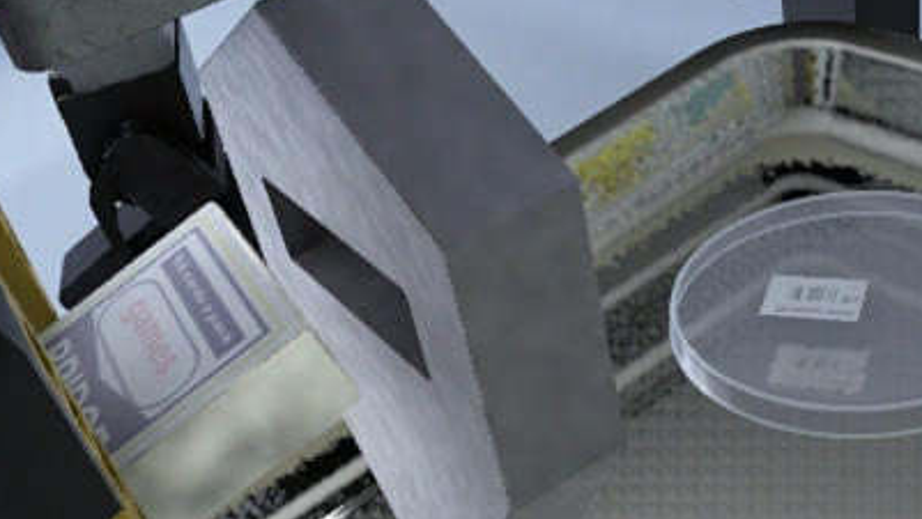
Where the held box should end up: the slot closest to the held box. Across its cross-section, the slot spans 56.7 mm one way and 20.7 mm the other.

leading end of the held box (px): (284, 289)
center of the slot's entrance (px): (340, 272)
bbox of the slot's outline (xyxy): [260, 174, 432, 384]
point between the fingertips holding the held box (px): (95, 474)
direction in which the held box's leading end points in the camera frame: [0.79, -0.61, -0.03]
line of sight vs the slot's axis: 74 degrees
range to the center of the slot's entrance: 24.2 cm
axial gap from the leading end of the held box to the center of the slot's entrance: 11 mm
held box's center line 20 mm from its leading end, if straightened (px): (188, 341)
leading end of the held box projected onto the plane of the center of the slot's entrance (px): (336, 261)
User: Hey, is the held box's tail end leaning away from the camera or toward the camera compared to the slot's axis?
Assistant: away
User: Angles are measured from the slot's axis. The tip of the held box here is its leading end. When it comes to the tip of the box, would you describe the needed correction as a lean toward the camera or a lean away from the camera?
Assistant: Away
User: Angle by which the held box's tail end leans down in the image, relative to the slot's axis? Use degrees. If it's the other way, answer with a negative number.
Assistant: 9
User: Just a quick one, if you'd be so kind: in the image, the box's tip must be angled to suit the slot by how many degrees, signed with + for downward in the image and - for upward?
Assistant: +9°
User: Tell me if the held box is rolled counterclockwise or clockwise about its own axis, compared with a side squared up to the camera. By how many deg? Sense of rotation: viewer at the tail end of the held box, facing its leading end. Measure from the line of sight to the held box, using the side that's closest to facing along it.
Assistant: 33 degrees clockwise
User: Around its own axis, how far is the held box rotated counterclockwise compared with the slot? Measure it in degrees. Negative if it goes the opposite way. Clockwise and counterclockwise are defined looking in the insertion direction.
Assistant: 2
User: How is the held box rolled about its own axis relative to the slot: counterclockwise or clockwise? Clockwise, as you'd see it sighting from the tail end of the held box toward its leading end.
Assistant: counterclockwise
